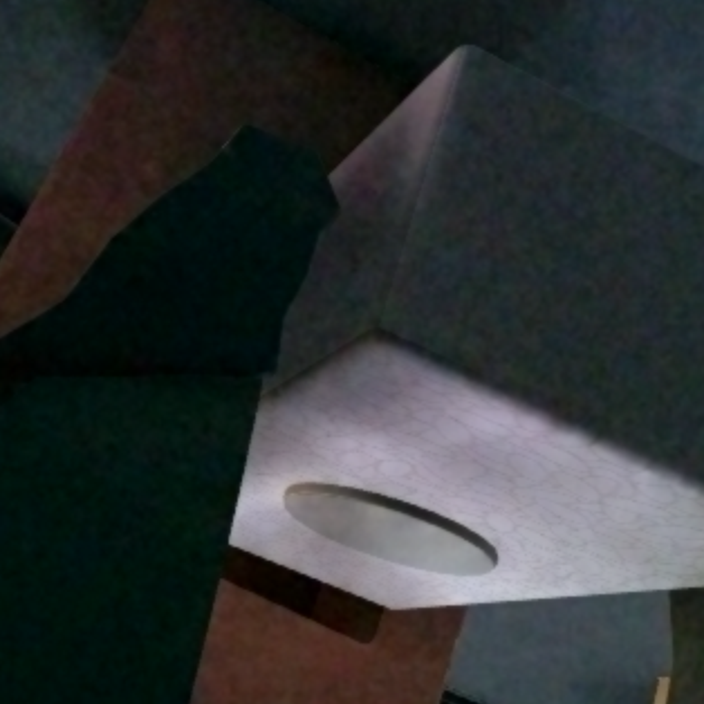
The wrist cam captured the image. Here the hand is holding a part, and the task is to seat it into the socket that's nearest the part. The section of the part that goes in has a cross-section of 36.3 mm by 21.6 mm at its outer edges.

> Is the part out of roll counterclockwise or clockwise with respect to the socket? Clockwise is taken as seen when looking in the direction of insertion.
Counterclockwise
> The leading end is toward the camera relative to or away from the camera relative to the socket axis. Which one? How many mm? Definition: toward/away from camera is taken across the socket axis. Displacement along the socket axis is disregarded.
Away, 2.7 mm
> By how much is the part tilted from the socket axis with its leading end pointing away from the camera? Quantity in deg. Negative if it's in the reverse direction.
-2
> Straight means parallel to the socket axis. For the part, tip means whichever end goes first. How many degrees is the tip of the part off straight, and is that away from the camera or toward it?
2°, toward the camera
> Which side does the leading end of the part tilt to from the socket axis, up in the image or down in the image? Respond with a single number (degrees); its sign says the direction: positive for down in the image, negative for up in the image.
+1
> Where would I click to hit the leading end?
(285, 465)
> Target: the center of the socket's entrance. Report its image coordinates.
(260, 472)
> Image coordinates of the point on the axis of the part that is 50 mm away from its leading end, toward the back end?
(497, 375)
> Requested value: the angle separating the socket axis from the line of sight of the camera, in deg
18°
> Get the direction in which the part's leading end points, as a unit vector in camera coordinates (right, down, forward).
[-0.37, 0.36, 0.86]
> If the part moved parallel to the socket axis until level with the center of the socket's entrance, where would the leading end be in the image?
(282, 466)
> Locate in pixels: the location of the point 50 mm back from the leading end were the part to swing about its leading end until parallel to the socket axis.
(487, 390)
